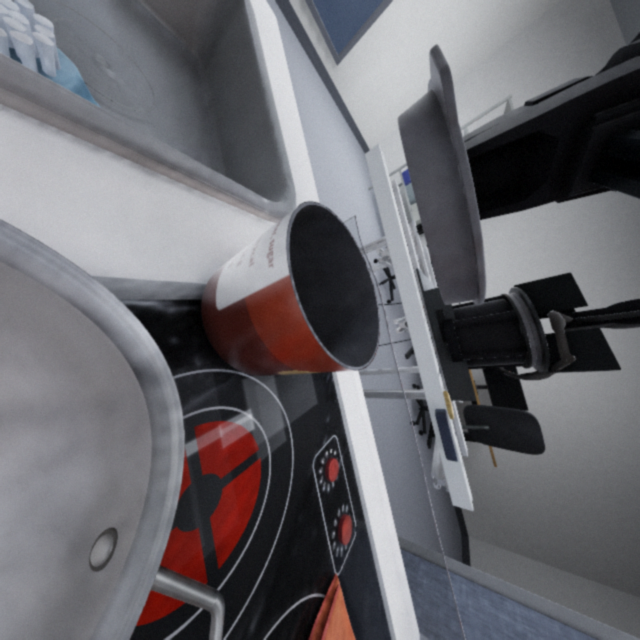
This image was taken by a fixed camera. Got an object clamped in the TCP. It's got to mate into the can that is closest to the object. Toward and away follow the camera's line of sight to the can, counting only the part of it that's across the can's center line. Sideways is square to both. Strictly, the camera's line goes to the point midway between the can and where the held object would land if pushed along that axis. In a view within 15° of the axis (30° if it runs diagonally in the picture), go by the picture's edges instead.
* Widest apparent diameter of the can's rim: 169 px
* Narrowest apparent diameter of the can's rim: 74 px
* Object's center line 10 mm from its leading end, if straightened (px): (456, 207)
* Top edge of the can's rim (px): (317, 205)
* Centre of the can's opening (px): (347, 285)
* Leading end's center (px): (422, 222)

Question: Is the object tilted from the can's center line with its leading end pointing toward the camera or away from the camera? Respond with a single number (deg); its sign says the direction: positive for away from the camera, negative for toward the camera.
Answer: 0

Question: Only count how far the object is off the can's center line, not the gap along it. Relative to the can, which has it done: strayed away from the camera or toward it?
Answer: away
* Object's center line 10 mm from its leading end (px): (456, 208)

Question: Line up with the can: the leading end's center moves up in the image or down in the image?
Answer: Down

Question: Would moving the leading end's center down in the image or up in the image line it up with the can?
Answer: Down
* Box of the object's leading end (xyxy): [395, 119, 443, 305]
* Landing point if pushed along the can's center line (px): (351, 255)
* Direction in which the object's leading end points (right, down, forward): [-0.80, 0.20, 0.57]
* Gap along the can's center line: 29.3 mm
